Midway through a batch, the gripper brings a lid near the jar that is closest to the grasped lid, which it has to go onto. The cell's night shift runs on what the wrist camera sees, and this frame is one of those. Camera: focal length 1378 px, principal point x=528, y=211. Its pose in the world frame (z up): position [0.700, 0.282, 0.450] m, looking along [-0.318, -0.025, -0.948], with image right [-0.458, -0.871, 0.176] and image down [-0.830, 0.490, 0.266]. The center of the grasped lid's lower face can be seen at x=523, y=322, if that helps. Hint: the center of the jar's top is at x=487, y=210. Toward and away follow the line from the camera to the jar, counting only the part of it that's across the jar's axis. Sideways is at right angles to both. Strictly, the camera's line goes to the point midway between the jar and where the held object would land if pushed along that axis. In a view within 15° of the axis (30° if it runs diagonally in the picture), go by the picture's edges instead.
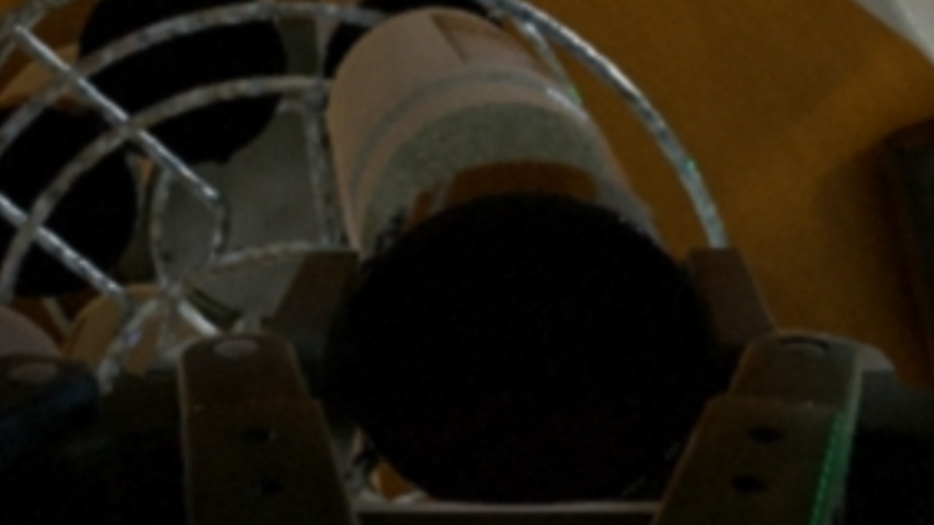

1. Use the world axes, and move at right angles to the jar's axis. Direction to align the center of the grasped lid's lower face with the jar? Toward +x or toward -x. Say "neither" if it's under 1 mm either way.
+x
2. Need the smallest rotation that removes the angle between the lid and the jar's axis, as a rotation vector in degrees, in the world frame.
[10, 0, 0]
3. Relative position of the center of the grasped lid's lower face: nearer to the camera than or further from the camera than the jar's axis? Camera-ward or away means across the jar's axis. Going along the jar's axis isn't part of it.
further
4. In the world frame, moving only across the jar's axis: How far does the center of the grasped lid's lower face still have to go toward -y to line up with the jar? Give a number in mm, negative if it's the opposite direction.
2.9
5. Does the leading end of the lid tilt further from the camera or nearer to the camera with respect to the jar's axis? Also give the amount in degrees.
nearer, 1°
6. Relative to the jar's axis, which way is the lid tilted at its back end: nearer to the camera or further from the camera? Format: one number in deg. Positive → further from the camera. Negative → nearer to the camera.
1
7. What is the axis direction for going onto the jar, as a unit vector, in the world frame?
[0.00, 0.00, -1.00]
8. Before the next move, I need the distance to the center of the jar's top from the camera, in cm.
20.8 cm
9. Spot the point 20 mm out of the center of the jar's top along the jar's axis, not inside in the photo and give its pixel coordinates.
x=508, y=249
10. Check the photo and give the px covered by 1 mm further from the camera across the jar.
6.3
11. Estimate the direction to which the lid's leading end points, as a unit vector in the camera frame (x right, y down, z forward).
[-0.02, -0.35, 0.93]
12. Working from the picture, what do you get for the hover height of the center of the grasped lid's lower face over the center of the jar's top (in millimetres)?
30.2 mm
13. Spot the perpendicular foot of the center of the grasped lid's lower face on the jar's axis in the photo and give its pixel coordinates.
x=521, y=272
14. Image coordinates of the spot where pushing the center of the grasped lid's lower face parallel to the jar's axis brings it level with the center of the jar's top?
x=489, y=254
